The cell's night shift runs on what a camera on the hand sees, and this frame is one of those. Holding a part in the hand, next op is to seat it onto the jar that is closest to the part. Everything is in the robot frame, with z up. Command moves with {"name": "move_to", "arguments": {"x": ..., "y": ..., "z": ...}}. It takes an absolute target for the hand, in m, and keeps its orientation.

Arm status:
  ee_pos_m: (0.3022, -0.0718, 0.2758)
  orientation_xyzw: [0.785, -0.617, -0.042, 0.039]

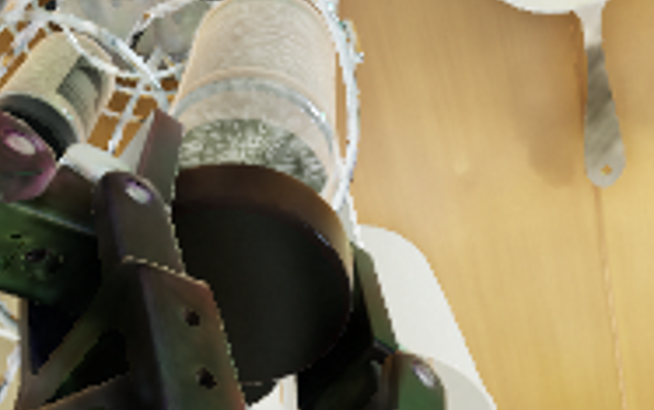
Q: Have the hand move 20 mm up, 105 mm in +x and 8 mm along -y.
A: {"name": "move_to", "arguments": {"x": 0.4072, "y": -0.0798, "z": 0.2958}}
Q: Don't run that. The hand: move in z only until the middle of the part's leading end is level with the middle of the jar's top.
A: {"name": "move_to", "arguments": {"x": 0.3022, "y": -0.0718, "z": 0.2396}}
